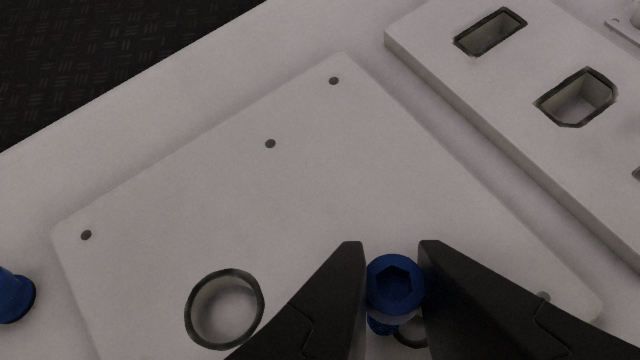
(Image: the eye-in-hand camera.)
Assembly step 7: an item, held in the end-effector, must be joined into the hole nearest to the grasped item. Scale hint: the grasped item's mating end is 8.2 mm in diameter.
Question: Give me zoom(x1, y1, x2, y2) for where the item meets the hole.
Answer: zoom(290, 180, 470, 360)
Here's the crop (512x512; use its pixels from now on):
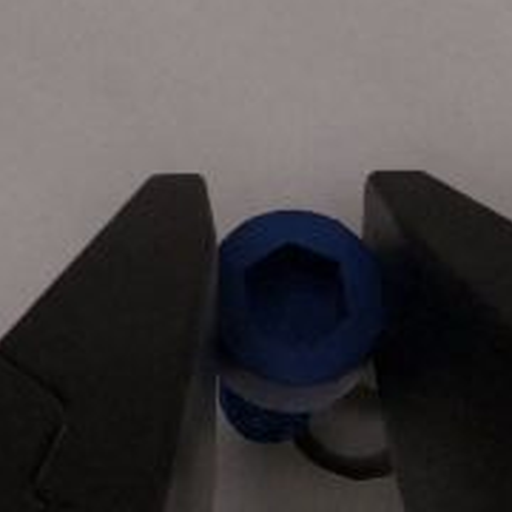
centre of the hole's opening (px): [353, 404]
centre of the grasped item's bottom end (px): [265, 395]
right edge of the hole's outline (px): [407, 402]
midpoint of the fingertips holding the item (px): [272, 239]
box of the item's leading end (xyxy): [217, 348, 313, 444]
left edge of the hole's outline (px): [300, 406]
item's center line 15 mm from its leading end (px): [280, 345]
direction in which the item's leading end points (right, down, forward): [0.03, 0.49, 0.87]
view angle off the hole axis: 15 degrees
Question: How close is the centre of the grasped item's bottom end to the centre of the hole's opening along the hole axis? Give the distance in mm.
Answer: Unclear from nearly end-on: probably 0 to 9 mm. A side view would settle it.
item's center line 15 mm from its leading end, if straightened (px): [258, 343]
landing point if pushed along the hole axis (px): [266, 402]
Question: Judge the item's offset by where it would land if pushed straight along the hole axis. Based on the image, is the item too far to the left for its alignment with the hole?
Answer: Yes
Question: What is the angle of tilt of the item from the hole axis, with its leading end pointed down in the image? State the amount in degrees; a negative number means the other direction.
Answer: -1
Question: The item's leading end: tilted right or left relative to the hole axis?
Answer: left
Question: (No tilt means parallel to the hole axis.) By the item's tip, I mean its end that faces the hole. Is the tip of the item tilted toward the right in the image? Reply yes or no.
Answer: no
